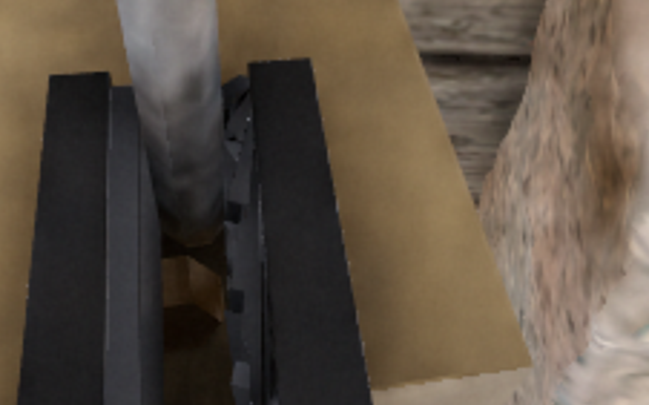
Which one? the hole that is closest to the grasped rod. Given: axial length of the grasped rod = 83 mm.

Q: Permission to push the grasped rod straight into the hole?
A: Not yet. Move the grasped rod 3.6 mm to the left and 8.9 mm toward the viewer. Then slide it straight in.
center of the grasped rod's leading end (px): [193, 218]
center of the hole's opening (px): [175, 302]
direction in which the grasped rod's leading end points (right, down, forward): [0.12, 0.56, 0.82]
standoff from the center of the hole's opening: 4.5 mm
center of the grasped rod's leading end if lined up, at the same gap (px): [173, 288]
